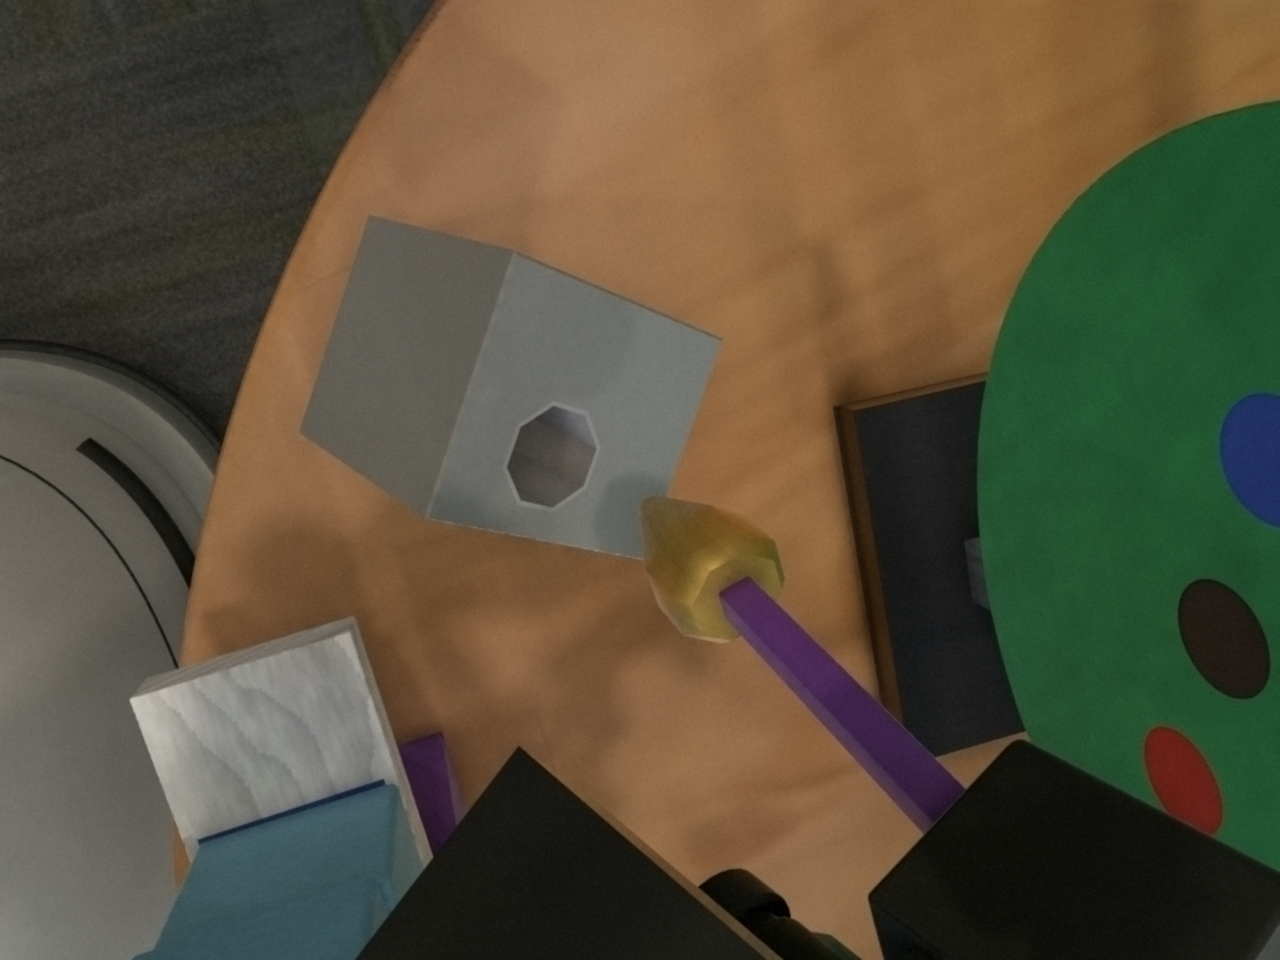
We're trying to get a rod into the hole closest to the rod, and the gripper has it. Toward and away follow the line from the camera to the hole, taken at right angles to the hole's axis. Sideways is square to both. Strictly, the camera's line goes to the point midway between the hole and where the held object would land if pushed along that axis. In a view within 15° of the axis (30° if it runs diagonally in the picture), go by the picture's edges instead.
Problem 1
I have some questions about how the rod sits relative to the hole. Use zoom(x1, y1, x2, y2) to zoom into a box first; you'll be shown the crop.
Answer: zoom(430, 100, 1190, 860)
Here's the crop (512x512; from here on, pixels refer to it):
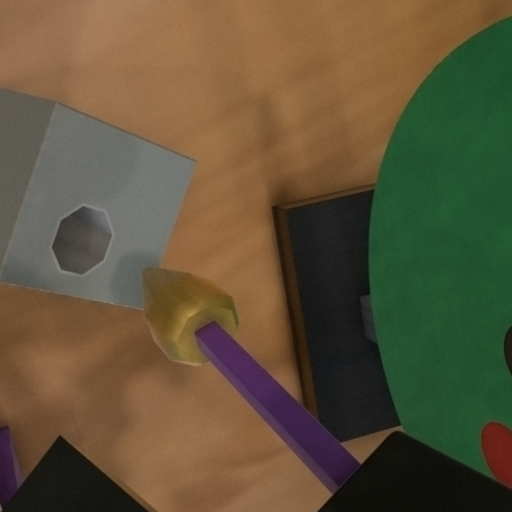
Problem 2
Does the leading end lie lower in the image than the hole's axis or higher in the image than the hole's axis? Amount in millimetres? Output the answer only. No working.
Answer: 0.1 mm lower
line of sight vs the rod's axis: 37 degrees
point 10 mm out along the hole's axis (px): (111, 255)
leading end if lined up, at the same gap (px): (146, 272)
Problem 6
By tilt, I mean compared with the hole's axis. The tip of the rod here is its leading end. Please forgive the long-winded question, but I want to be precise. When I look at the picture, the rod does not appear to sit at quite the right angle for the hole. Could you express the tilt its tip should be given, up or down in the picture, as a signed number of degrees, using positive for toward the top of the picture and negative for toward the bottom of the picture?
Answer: -12°
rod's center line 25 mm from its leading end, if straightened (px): (248, 323)
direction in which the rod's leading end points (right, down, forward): [-0.41, -0.41, 0.81]
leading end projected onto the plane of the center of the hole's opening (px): (84, 242)
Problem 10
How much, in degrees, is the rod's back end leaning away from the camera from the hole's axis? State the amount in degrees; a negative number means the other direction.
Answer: -9
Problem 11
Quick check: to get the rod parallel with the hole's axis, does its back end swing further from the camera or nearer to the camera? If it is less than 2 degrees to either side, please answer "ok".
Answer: further
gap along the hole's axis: 20.8 mm
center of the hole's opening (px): (82, 240)
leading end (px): (148, 274)
